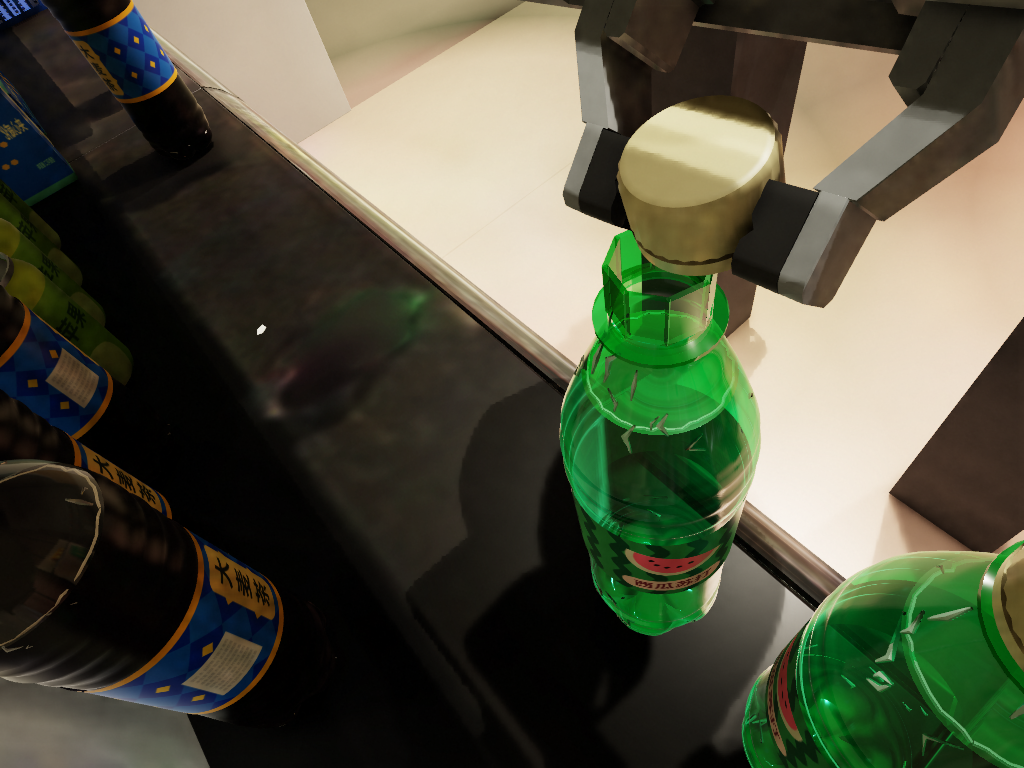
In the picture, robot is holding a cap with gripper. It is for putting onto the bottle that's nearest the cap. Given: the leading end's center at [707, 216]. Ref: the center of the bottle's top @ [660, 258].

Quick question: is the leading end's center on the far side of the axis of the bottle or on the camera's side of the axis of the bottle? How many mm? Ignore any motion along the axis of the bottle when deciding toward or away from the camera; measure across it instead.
5 mm to the far side

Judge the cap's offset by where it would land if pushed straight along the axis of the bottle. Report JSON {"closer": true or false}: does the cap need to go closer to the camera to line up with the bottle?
{"closer": true}

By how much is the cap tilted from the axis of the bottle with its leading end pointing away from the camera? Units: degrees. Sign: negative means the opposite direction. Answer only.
5.8

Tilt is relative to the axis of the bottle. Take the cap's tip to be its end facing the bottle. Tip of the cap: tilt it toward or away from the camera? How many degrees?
Toward, 5.8°

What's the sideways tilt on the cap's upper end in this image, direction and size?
Left, 11.3°

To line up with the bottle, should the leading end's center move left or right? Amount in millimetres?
9 mm left
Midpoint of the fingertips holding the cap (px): [679, 257]
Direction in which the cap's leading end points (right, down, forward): [0.38, 0.46, 0.80]
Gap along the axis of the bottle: 7 mm
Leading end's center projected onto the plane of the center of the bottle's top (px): [704, 242]
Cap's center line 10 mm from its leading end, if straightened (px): [710, 177]
